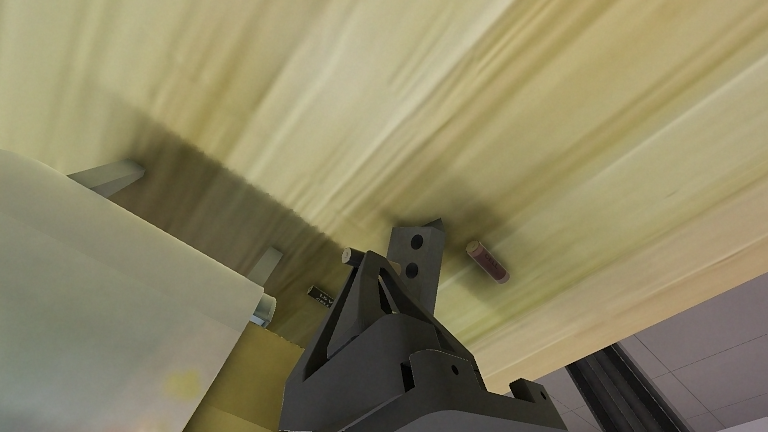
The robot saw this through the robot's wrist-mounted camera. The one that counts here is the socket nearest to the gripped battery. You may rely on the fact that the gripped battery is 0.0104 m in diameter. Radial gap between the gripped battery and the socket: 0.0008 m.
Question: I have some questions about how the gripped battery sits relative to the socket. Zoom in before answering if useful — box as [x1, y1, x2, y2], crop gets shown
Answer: [360, 220, 460, 320]
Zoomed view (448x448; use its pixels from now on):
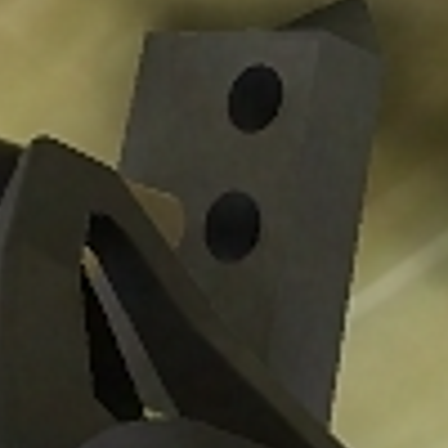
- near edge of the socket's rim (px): (259, 234)
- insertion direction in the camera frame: [0.70, 0.32, 0.64]
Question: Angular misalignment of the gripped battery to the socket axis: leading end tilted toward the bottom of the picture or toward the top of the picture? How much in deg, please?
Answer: 1 deg down
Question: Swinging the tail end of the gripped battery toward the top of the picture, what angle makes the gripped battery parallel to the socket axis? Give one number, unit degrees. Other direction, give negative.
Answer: -1
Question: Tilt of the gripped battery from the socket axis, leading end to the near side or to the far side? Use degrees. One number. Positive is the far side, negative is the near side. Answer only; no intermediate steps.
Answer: -2
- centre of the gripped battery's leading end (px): (162, 227)
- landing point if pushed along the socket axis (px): (225, 245)
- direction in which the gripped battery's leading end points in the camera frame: [0.72, 0.34, 0.61]
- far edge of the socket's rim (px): (205, 219)
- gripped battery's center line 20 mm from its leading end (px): (67, 198)
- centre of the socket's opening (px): (231, 226)
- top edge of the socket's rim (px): (240, 190)
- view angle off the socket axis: 41 deg
